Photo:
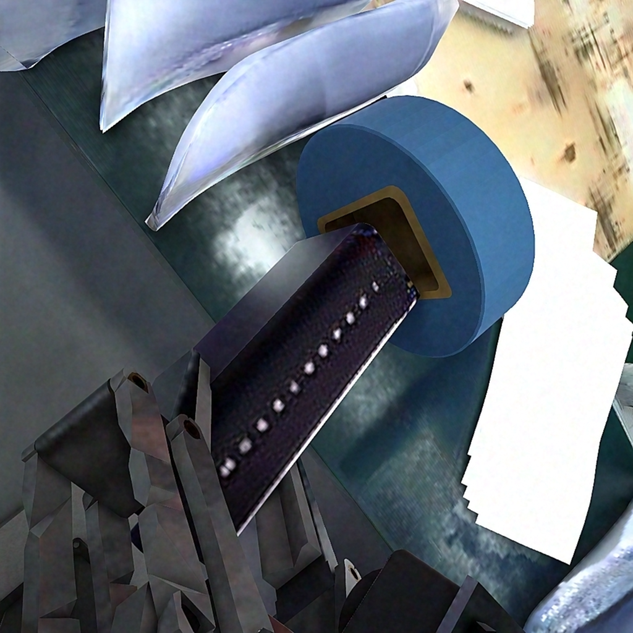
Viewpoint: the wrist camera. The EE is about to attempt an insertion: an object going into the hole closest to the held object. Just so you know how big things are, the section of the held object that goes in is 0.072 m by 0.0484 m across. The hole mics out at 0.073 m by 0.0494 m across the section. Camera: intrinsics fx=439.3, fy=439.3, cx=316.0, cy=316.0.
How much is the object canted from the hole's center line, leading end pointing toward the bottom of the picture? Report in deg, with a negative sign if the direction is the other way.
-13
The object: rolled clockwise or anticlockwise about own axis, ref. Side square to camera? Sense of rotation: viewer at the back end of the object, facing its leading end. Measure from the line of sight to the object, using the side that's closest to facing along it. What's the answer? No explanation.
Clockwise
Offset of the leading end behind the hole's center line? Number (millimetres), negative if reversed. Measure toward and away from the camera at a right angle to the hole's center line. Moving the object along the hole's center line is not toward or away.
10
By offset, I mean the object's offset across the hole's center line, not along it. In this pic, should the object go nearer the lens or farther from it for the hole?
Nearer
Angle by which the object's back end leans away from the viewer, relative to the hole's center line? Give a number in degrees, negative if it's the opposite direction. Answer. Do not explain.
-2
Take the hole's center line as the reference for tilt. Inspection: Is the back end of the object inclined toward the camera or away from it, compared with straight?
The back end is inclined 2° toward the camera.
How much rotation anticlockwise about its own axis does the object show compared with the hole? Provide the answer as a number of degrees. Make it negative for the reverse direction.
-4
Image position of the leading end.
(354, 265)
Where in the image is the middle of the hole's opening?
(374, 253)
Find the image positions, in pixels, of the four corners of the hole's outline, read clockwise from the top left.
(321, 225), (394, 193), (441, 290), (359, 296)
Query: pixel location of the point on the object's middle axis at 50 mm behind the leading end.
(296, 331)
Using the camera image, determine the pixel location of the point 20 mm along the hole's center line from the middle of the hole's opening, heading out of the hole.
(346, 272)
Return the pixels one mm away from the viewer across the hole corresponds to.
1.0
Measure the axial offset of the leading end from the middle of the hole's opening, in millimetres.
9 mm
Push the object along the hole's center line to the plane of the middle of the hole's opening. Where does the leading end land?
(365, 258)
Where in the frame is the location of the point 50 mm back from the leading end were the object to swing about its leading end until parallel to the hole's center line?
(280, 314)
